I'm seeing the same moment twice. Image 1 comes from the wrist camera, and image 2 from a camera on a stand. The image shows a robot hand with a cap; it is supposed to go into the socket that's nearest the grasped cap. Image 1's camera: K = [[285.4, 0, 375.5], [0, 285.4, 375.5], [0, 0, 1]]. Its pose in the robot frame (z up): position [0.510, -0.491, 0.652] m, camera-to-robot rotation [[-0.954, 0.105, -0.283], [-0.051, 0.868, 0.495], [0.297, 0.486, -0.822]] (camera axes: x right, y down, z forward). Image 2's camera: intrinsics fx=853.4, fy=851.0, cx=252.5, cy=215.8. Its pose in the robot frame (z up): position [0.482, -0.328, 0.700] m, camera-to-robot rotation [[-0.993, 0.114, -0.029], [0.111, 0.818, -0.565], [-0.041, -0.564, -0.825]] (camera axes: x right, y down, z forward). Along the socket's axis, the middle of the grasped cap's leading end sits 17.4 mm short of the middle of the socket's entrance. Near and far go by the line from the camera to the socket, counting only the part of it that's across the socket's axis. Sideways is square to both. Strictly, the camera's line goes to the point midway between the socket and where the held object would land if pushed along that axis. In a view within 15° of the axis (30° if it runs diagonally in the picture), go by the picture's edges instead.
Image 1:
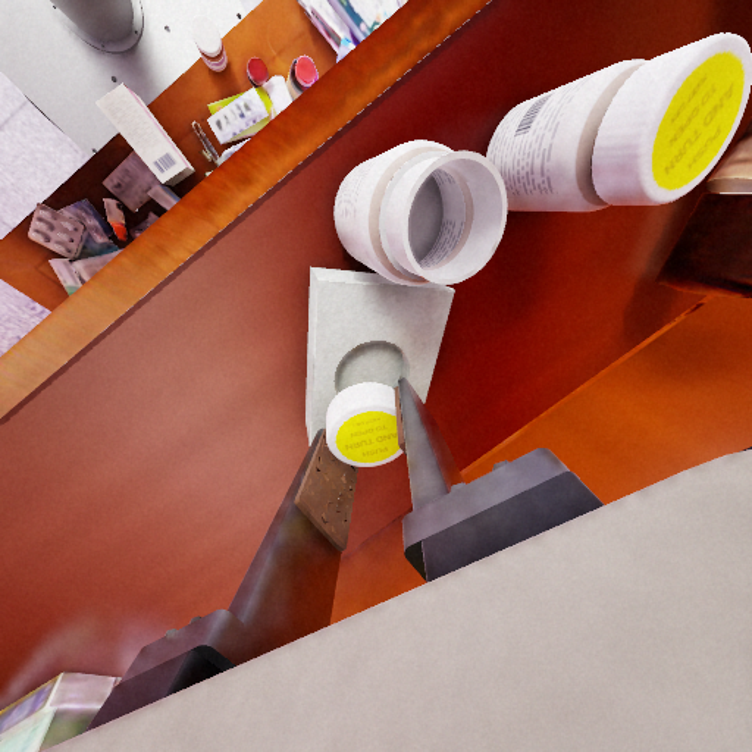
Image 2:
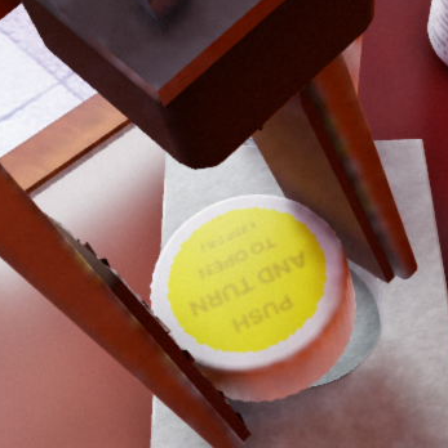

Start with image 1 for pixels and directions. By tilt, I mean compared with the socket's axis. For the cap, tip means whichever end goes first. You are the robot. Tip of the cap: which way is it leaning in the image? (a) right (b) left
a
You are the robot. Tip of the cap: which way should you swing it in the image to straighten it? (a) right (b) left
b
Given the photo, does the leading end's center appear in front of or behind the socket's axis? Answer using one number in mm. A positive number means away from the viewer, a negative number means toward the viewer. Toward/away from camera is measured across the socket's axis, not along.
5.9
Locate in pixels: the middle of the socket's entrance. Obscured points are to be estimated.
(373, 377)
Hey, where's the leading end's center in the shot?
(367, 415)
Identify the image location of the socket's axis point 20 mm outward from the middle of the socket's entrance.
(386, 399)
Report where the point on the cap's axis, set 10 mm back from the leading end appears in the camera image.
(369, 430)
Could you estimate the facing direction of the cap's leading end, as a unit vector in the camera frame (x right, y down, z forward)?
[-0.13, -0.53, 0.84]
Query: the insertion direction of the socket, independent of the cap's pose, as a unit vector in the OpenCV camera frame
[-0.30, -0.49, 0.82]
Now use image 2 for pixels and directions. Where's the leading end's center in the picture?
(261, 310)
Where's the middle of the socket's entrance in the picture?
(293, 304)
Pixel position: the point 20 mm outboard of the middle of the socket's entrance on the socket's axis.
(293, 256)
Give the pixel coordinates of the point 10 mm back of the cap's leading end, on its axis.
(251, 288)
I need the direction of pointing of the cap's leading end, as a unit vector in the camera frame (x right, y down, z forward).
[0.20, 0.51, 0.84]
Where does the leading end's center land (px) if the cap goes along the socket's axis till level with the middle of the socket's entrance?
(264, 349)
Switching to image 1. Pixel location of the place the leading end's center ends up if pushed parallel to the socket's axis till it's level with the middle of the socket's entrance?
(358, 395)
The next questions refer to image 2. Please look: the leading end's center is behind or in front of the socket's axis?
in front
